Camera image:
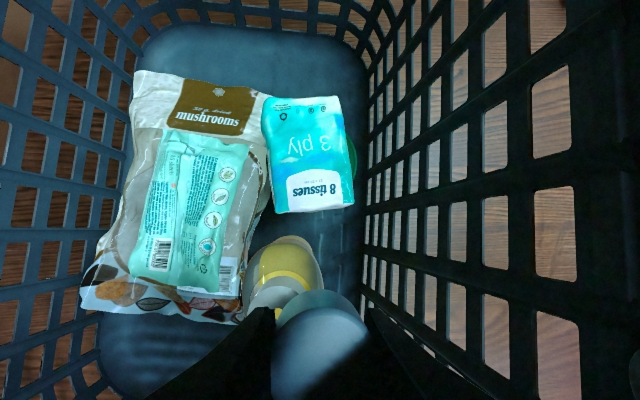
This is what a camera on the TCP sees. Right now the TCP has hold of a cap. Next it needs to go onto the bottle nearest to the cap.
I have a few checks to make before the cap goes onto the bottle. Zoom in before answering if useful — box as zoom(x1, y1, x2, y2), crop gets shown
zoom(170, 170, 400, 400)
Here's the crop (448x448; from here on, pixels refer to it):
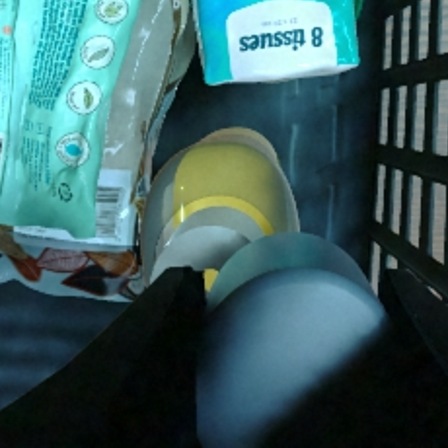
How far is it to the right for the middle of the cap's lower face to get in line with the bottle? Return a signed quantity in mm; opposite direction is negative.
-16.6
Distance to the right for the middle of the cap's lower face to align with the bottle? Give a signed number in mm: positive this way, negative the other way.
-16.6
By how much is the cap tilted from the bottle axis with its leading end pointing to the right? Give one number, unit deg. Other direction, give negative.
0.8
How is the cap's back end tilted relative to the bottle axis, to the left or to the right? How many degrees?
0.8° left
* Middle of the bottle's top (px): [209, 288]
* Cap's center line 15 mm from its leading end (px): [295, 354]
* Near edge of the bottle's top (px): [213, 225]
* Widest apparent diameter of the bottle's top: 126 px
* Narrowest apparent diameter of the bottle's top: 119 px
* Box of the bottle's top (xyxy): [148, 226, 269, 351]
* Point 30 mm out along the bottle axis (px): [193, 345]
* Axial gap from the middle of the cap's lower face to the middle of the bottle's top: 18.9 mm
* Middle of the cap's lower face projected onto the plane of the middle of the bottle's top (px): [285, 289]
